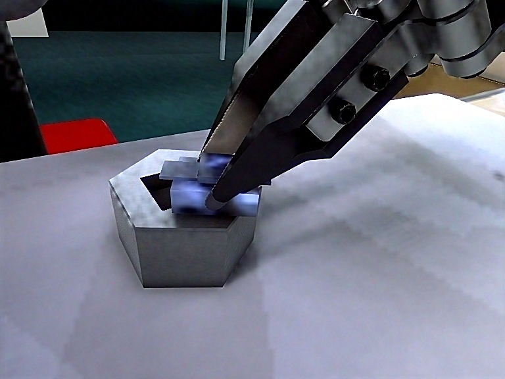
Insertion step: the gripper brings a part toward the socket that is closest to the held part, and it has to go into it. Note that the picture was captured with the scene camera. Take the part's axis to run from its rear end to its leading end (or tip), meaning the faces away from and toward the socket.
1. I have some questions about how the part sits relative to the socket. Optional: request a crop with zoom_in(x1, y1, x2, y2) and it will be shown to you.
zoom_in(70, 40, 320, 290)
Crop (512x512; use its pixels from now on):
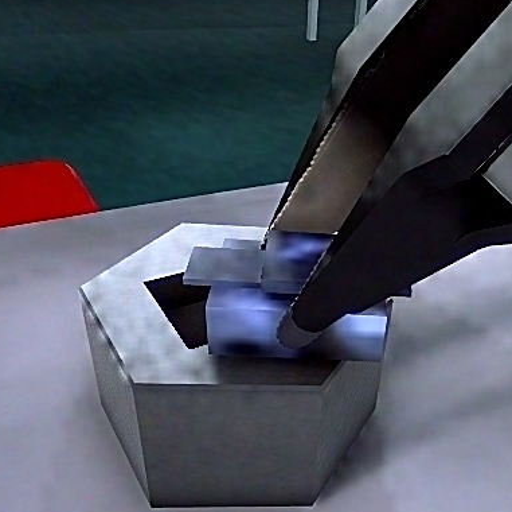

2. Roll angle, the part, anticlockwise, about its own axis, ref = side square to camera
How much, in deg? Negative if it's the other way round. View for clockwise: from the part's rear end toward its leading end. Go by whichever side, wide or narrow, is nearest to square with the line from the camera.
-1

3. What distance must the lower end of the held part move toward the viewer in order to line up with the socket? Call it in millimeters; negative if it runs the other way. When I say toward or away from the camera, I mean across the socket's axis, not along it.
-7.9

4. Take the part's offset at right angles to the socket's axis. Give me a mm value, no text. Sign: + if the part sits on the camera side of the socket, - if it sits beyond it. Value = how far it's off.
7.9

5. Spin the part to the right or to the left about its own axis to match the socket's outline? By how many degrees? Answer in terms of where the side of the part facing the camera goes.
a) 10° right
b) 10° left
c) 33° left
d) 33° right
d

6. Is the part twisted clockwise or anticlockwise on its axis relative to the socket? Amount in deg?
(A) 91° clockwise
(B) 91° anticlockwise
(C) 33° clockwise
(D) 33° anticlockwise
C

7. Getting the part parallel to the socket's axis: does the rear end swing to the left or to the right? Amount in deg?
right, 1°

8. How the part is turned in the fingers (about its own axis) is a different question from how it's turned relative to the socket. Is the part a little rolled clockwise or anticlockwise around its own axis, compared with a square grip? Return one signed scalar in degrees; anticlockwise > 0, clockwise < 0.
-17
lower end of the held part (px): (298, 319)
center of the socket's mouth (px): (241, 292)
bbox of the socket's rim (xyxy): [142, 247, 338, 349]
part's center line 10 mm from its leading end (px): (300, 268)
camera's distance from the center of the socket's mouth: 11.0 cm
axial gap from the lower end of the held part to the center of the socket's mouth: 0.4 mm
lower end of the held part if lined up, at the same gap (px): (241, 290)
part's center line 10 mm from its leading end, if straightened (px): (301, 269)
